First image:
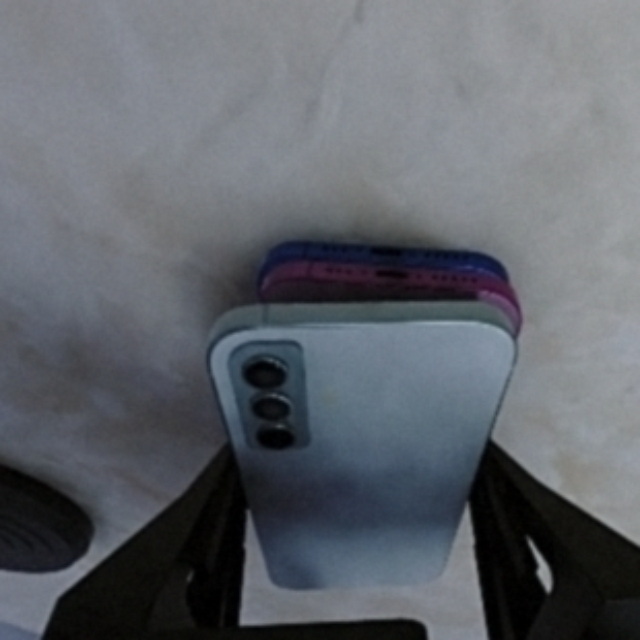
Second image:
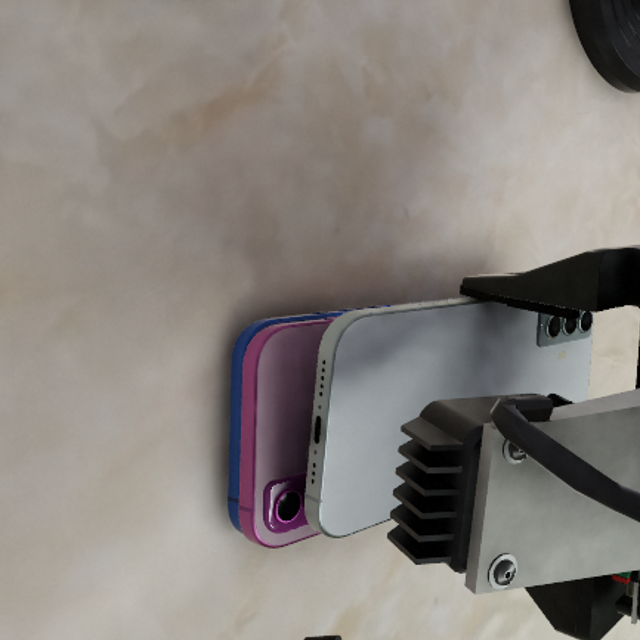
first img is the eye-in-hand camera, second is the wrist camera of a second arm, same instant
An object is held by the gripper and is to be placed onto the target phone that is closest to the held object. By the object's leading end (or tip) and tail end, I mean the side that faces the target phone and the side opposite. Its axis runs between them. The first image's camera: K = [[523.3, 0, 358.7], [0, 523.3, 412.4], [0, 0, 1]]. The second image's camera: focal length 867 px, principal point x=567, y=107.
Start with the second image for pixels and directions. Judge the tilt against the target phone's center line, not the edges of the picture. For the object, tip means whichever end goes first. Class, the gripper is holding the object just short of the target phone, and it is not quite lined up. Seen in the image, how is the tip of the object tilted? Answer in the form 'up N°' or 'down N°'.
up 7°
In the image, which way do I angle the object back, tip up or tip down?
Tip down
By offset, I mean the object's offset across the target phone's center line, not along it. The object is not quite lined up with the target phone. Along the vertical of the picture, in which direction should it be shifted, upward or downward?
Downward
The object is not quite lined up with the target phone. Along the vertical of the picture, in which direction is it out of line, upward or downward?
Upward
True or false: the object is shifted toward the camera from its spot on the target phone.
False
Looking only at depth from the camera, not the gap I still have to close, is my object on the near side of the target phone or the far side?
It's on the far side.
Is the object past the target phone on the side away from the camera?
Yes
